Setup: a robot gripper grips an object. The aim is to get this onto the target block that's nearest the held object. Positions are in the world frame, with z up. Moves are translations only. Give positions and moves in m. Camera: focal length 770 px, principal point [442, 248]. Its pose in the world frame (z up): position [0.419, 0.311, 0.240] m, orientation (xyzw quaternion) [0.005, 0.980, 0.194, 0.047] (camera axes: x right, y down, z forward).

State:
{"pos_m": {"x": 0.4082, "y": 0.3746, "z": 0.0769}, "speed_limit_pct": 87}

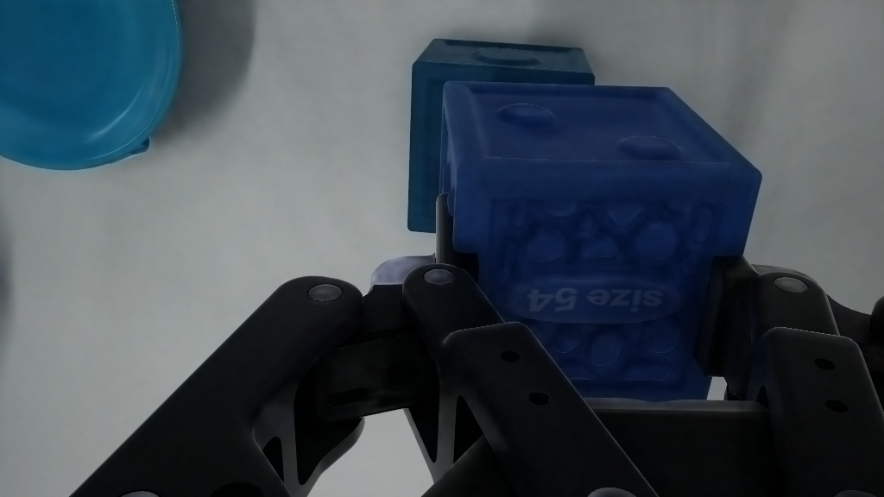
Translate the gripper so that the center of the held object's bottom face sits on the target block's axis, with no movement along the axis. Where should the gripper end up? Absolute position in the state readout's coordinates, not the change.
{"x": 0.4218, "y": 0.3795, "z": 0.0769}
